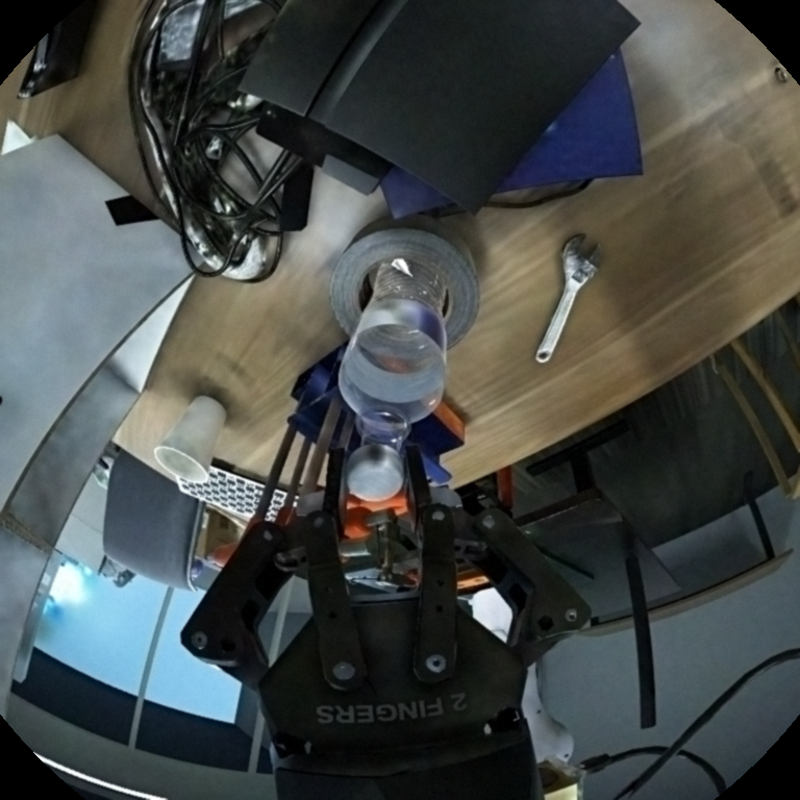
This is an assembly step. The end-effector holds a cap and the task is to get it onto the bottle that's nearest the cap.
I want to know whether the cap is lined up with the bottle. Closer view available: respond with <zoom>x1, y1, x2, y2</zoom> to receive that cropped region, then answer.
<zoom>310, 410, 420, 520</zoom>
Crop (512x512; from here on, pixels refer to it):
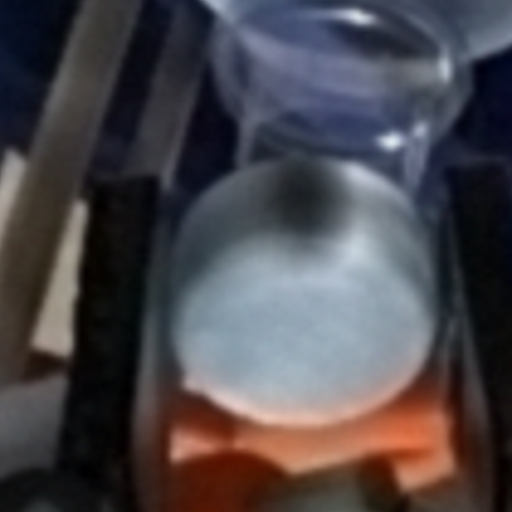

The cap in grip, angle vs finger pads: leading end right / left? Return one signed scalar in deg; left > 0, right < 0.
-1

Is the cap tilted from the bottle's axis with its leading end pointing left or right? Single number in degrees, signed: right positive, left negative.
-8

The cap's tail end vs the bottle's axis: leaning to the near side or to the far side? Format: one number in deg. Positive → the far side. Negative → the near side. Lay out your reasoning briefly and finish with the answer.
If it were straight, the cap would be seen about 57° from end-on
It's seen about 41° from end-on
Its tail end leans 57 - 41 = 16° to the near side, so its leading end points to the far side
Answer: -16

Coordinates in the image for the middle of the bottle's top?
[329, 161]

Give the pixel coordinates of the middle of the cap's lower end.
[301, 259]

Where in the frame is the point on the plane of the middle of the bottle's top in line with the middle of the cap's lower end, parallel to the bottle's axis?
[322, 141]

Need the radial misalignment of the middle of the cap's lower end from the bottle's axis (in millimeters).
3.5 mm
